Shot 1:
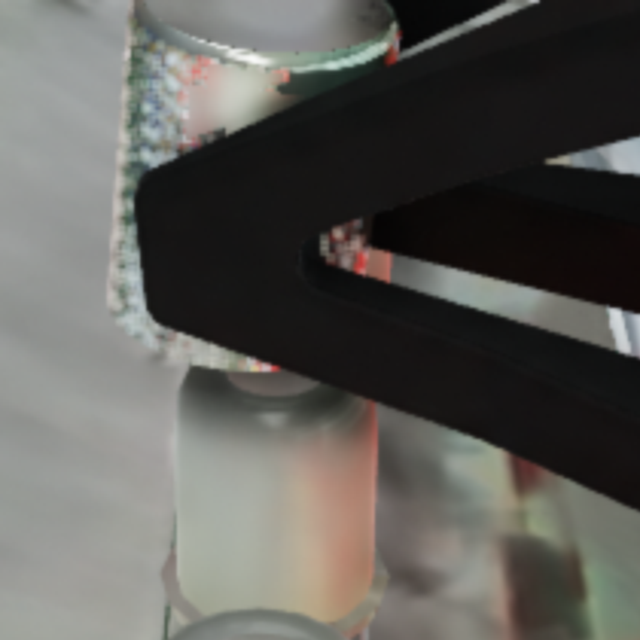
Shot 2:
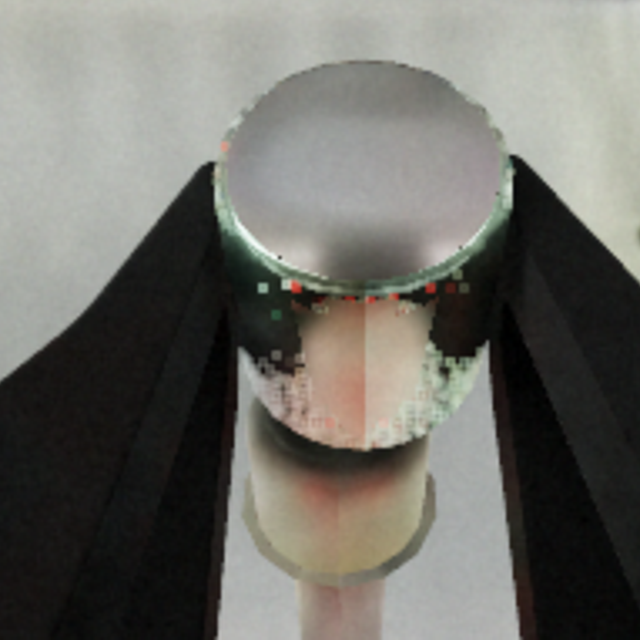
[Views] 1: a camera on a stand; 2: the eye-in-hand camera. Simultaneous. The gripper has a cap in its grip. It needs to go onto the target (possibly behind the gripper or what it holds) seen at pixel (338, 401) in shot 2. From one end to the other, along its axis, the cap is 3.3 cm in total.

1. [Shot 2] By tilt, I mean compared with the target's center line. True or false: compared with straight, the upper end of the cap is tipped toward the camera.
True

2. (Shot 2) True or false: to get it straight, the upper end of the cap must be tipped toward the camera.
False

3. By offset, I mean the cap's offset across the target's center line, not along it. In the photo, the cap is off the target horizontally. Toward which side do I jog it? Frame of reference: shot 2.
The left side

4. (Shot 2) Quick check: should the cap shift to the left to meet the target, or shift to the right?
It should shift to the left.

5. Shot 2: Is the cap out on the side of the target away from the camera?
Yes
